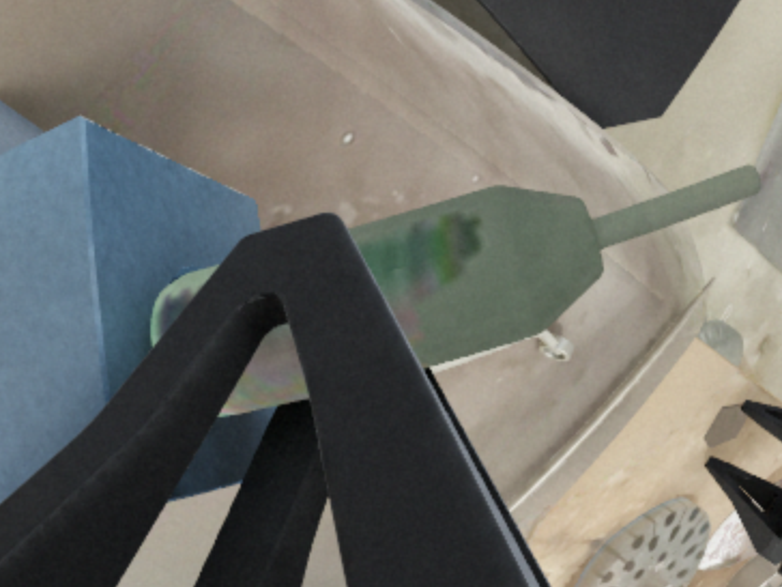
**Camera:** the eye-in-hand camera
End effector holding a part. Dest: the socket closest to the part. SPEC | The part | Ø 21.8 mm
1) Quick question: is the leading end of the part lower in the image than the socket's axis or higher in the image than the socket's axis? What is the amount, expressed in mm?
lower, 0.5 mm
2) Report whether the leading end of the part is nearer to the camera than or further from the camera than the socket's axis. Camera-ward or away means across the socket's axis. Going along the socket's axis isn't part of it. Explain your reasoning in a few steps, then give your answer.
Leading end at (189, 348), socket at (210, 340)
Gap along the axis ≈ 1.7 mm
Pushed straight in, it lands at (179, 350)
Its miss has a component of 31.8 px nearer to the camera
Scale that way ≈ 3.42 px/mm
Offset = 31.8 / 3.42 = 9.3 mm
Final answer: nearer
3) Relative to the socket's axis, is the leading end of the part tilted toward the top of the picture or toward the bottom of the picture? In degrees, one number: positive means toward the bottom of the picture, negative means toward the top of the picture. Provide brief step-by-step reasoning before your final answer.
Leading end at (189, 348)
50 mm back along its center line: (523, 257)
If it were straight, that would be at (522, 259)
The difference has a component of 1.8 px toward the top of the picture
At about 7.88 px/mm, that's 1.8 / 7.88 = 0.2 mm
Its back end leans asin(0.2 / 50) = 0° that way
Final answer: 0
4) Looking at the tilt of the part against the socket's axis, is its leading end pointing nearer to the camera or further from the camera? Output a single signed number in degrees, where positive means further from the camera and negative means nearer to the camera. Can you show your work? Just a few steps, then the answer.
If it were straight, the part would be seen about 57° from end-on
It's seen about 58° from end-on
Its back end leans 58 - 57 = 1° further from the camera, so its leading end points nearer to the camera
Final answer: -1
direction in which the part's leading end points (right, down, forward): [-0.90, 0.31, 0.30]
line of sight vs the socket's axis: 59 degrees
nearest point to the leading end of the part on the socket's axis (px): (218, 338)
